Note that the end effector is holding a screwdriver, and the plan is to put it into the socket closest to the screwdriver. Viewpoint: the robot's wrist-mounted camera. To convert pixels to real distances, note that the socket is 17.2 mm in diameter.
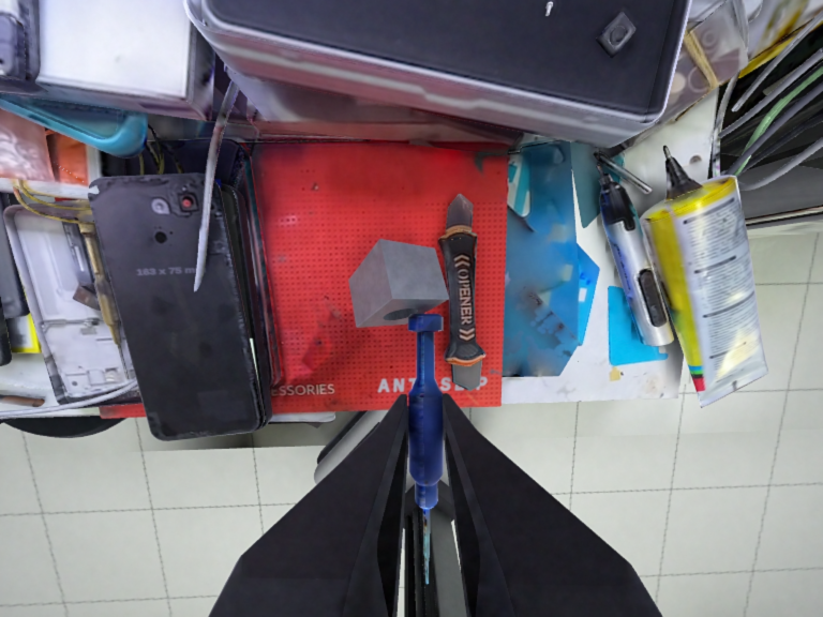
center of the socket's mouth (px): (400, 314)
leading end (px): (425, 314)
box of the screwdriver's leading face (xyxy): [407, 313, 442, 315]
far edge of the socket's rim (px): (402, 318)
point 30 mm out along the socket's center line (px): (414, 377)
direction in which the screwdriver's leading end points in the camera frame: [0.00, -1.00, 0.09]
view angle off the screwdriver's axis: 86°
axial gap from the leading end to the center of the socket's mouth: 3.2 mm
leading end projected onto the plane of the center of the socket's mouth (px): (423, 308)
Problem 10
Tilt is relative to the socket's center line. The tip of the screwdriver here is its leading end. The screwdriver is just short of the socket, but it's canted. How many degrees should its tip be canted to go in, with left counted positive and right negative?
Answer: +13°
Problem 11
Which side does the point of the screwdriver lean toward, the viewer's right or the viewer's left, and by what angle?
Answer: The viewer's right, 13°
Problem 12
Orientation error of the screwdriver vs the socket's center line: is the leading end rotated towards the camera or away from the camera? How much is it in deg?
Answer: towards, 11°
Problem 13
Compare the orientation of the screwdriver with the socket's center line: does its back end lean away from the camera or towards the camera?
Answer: away
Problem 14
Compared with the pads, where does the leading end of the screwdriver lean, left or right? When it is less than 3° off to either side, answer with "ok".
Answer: ok
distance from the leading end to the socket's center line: 11.8 mm
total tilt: 17°
